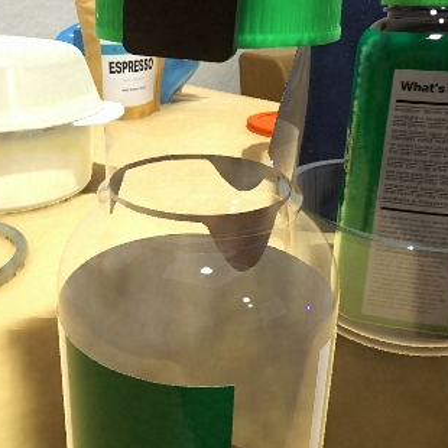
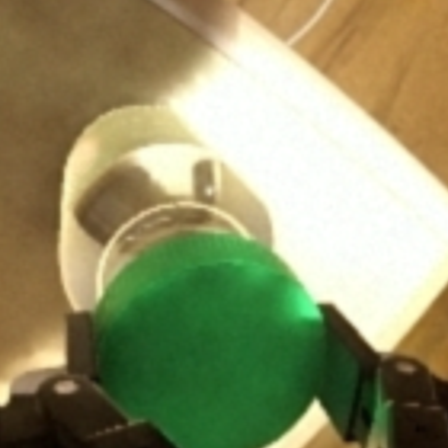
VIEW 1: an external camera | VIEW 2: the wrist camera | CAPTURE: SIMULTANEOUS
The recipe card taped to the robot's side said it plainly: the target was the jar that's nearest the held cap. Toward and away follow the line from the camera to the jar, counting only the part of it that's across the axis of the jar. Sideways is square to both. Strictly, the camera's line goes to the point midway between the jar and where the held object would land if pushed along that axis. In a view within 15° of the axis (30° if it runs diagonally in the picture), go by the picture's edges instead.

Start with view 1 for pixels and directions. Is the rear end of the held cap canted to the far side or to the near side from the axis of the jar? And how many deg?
1° to the near side
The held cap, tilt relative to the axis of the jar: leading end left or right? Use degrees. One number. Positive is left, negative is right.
0
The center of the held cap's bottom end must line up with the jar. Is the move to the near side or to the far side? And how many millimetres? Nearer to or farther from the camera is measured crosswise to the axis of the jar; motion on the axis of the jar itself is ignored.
0 mm
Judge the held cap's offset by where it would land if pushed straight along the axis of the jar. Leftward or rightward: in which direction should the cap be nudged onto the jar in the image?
Leftward
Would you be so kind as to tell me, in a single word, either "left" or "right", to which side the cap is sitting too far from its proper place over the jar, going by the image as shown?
right
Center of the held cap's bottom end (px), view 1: (216, 35)
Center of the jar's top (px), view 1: (199, 187)
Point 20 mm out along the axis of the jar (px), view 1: (201, 115)
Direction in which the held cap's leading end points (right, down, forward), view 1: [-0.01, 0.94, 0.34]
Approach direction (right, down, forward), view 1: [-0.01, 0.95, 0.32]
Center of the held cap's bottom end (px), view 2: (202, 340)
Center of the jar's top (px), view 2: (182, 287)
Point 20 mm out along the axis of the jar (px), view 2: (192, 315)
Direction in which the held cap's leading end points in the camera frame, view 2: [-0.03, -0.39, 0.92]
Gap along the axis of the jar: 40 mm
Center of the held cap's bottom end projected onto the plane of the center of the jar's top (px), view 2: (179, 278)
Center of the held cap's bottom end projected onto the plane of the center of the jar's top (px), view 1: (211, 187)
